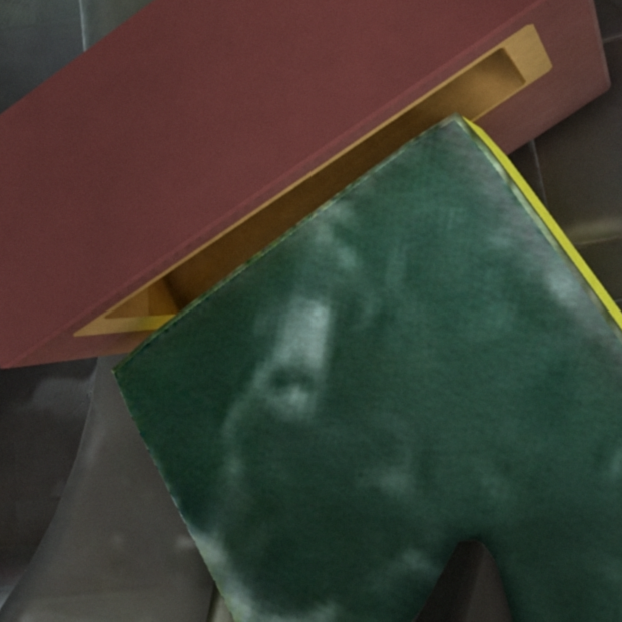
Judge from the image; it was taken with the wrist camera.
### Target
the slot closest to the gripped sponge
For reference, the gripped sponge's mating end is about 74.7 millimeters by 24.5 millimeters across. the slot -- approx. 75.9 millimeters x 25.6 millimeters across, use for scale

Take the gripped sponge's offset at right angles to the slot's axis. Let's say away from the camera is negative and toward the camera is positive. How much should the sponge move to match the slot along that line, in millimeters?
+11.5 mm
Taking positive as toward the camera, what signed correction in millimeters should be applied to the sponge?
+11.5 mm
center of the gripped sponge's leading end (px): (299, 241)
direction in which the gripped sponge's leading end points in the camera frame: [-0.53, -0.79, 0.30]
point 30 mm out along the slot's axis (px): (416, 359)
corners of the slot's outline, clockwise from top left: (100, 319), (503, 45), (526, 83), (182, 313)
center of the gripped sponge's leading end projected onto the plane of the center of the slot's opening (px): (294, 232)
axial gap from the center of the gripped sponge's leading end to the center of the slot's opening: 0.18 cm
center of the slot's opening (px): (322, 196)
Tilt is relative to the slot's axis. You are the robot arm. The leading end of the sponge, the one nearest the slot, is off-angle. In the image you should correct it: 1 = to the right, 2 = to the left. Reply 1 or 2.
1
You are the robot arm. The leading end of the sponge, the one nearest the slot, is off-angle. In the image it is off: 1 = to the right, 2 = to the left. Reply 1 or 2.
2
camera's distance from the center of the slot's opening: 14.5 cm
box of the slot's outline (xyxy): [100, 45, 526, 319]
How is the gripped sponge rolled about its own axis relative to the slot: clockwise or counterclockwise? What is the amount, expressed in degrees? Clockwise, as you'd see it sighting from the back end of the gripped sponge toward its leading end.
counterclockwise, 2°
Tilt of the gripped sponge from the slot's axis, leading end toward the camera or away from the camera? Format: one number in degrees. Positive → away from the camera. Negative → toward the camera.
-1
